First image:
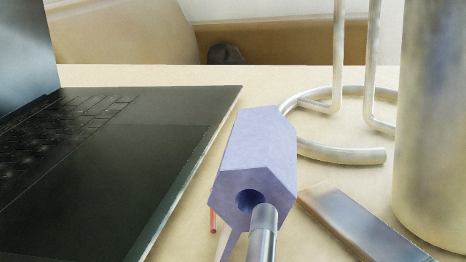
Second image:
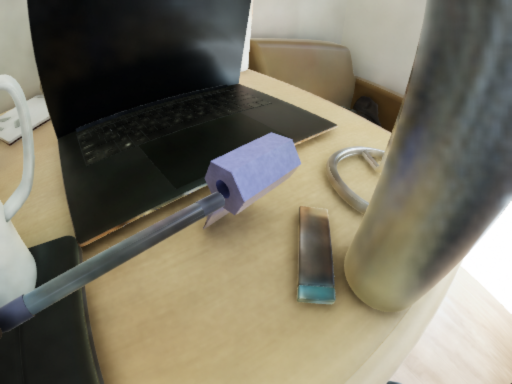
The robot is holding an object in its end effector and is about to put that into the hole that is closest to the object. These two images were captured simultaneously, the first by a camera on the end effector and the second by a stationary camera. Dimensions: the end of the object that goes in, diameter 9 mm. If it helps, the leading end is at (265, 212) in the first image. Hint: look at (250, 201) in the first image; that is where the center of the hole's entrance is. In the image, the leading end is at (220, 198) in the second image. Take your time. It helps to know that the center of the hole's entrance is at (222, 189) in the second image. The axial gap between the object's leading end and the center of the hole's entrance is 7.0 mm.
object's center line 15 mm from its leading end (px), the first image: (262, 238)
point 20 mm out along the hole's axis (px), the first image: (244, 239)
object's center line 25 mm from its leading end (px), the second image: (183, 218)
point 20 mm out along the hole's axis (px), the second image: (195, 205)
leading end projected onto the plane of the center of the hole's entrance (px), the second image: (229, 192)
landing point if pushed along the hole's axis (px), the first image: (266, 199)

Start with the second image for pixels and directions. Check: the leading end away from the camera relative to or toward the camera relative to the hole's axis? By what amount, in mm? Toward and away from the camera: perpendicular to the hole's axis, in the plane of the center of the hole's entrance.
4.8 mm toward

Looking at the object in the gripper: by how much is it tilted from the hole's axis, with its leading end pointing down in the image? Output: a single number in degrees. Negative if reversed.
3.0

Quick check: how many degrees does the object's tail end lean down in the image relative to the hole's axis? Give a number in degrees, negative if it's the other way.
-3.0

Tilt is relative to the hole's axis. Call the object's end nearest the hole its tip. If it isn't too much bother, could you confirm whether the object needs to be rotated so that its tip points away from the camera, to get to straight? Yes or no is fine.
No

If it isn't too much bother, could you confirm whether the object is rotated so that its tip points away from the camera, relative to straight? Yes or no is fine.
Yes
